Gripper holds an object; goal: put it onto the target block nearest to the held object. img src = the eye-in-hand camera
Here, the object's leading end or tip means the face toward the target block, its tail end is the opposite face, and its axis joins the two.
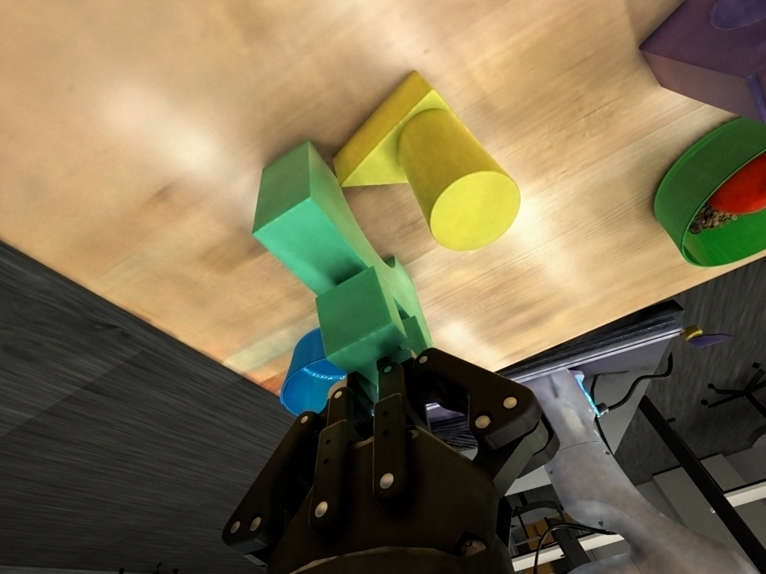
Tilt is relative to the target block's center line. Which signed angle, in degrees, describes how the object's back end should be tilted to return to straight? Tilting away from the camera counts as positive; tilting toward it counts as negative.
-5°

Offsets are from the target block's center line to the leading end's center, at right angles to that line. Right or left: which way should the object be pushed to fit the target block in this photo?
It should be pushed to the left.

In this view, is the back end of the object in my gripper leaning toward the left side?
No

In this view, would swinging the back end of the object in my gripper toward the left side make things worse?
No
